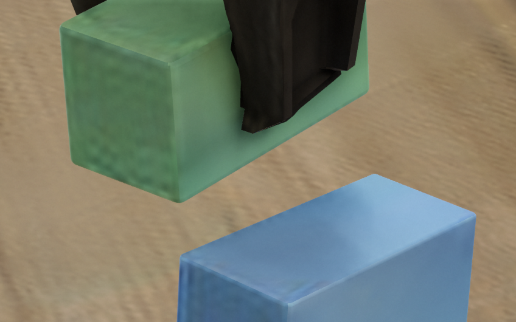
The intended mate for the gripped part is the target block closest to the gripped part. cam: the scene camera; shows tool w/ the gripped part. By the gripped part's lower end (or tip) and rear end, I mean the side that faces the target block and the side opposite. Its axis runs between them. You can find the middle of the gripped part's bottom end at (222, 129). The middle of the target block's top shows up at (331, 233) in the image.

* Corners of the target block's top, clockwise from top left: (174, 255), (369, 169), (481, 213), (289, 304)
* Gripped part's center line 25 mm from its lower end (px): (215, 11)
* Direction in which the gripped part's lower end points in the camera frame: [0.03, 0.87, 0.48]
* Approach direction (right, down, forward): [-0.07, 0.90, 0.43]
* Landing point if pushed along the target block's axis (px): (218, 204)
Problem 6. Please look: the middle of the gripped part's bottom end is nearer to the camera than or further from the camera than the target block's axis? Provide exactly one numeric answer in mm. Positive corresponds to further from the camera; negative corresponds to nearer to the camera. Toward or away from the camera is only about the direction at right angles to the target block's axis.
10.4
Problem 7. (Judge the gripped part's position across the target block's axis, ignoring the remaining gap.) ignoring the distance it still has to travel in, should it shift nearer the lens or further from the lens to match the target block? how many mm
nearer the lens, 10.4 mm
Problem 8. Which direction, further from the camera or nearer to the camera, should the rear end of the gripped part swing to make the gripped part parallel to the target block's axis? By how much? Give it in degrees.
Further, 4°
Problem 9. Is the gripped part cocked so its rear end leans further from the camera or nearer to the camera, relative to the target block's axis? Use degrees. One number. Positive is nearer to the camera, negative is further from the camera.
4
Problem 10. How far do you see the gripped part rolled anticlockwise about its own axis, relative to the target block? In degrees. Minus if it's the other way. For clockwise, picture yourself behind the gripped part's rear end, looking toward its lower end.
1
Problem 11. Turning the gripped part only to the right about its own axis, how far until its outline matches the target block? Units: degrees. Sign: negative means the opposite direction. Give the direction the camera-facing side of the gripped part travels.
-1
